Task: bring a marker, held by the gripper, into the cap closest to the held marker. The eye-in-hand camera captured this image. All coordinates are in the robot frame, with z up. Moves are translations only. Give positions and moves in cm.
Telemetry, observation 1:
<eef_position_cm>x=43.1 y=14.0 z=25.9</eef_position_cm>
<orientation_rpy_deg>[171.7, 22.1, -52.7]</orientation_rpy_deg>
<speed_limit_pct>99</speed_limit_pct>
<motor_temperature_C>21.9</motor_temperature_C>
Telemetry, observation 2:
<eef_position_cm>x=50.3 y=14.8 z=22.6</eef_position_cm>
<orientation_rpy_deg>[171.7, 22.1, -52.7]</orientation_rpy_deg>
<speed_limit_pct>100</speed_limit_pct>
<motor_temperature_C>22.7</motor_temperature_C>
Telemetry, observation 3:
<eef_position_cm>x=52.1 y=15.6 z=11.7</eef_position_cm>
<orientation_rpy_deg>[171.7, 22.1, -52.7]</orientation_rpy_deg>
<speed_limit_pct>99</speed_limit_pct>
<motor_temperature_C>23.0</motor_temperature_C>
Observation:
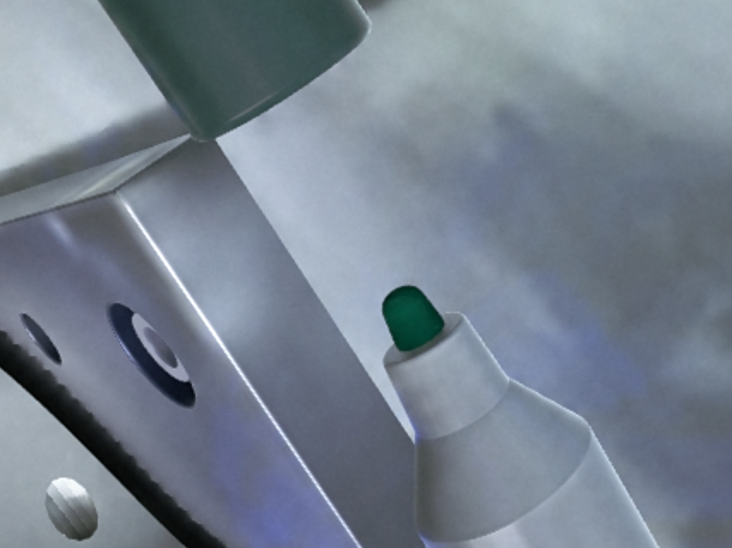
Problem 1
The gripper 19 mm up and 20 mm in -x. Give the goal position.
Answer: x=50.1 y=15.6 z=13.6
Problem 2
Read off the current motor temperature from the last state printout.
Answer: 23.0 C
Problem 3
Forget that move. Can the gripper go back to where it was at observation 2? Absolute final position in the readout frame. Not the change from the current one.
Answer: x=50.3 y=14.8 z=22.6
